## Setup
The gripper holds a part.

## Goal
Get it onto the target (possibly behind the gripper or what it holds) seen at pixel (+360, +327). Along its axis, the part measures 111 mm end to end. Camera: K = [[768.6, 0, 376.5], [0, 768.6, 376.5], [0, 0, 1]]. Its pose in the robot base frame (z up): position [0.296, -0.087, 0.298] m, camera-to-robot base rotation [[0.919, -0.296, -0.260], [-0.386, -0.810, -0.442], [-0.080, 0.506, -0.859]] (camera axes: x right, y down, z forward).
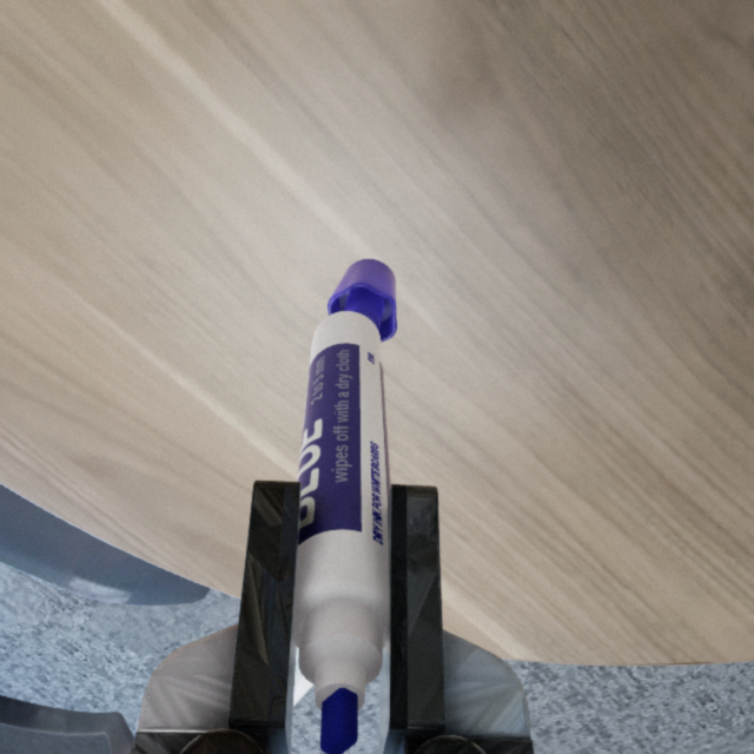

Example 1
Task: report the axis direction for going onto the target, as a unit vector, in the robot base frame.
[0.00, 0.00, -1.00]
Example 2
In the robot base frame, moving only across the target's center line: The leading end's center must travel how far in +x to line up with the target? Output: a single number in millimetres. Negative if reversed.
+3
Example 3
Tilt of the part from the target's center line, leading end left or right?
left
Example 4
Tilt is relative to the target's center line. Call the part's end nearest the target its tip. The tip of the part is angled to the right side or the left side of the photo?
It is angled to the left side.
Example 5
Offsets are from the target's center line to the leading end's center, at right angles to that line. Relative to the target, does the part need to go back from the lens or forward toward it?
Forward toward the lens, 1 mm.
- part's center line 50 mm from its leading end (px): (344, 459)
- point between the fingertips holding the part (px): (344, 513)
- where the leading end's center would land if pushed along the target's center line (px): (350, 328)
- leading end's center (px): (347, 341)
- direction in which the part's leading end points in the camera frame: [-0.02, -0.51, 0.86]
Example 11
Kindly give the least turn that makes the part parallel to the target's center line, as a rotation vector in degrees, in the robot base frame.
[-2, -6, 0]
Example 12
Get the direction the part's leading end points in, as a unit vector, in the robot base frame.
[-0.10, 0.04, -0.99]
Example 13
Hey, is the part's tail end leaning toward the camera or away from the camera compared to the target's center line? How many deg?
toward, 1.4°
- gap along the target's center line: 7 mm
